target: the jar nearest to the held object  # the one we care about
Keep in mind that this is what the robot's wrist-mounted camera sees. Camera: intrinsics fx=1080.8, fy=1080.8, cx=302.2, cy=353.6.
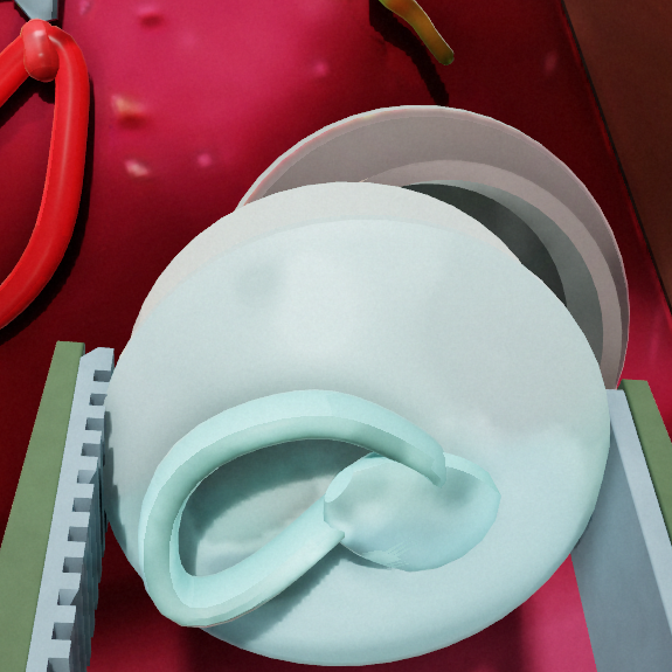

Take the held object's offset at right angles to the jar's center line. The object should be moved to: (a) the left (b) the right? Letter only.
b
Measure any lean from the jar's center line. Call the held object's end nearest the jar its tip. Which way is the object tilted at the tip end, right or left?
Left
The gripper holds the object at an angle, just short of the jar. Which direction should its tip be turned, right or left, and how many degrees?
Right, 2 degrees
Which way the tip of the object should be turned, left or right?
It should be turned to the right.
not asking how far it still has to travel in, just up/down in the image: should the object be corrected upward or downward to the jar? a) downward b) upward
b
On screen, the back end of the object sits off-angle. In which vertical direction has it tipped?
Down
